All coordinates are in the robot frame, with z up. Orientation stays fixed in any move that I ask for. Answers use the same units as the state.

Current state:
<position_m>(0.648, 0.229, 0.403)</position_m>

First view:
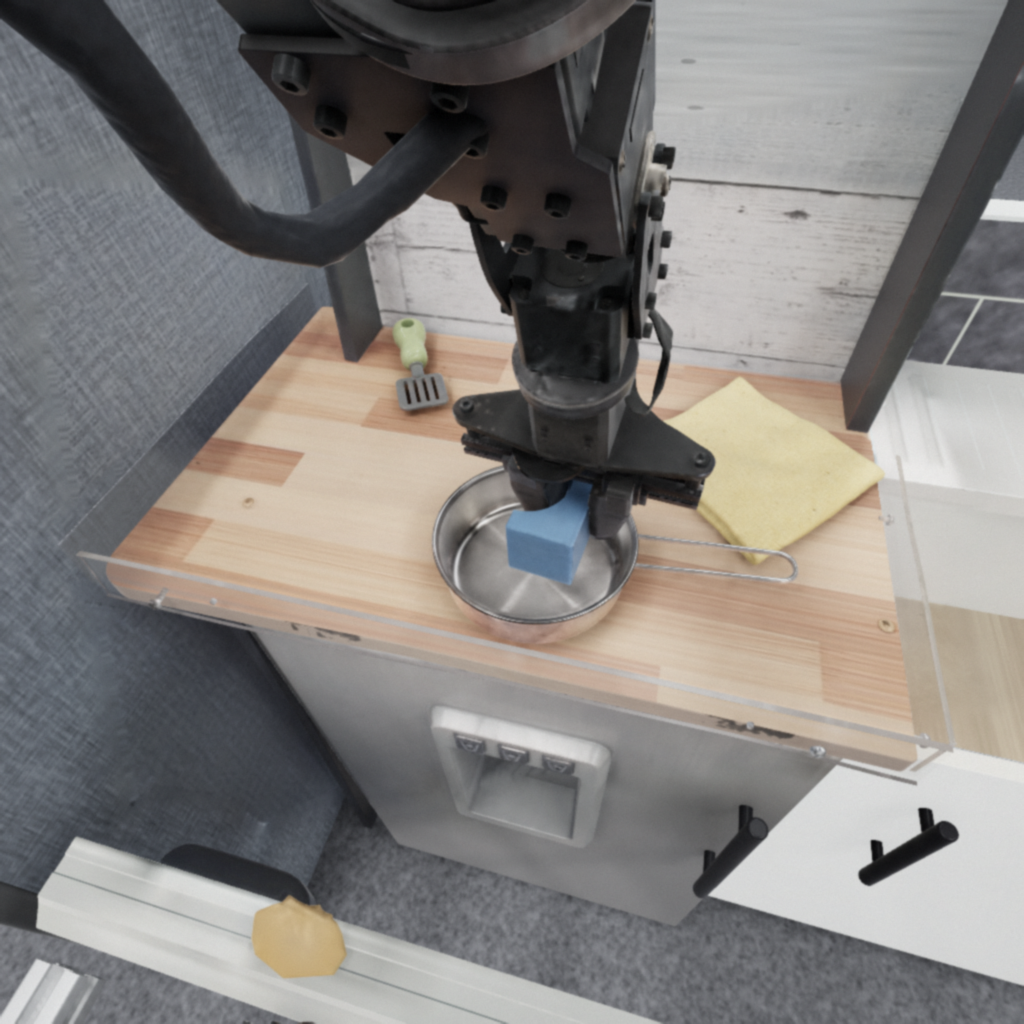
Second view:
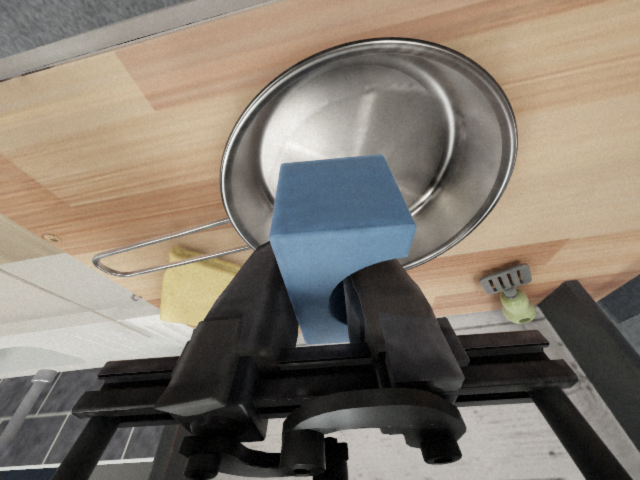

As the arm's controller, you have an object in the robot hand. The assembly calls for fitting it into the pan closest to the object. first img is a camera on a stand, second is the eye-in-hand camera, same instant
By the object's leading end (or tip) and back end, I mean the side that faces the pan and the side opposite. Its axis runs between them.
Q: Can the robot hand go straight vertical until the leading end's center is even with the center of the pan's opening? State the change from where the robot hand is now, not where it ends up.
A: (0.000, 0.000, -0.004)
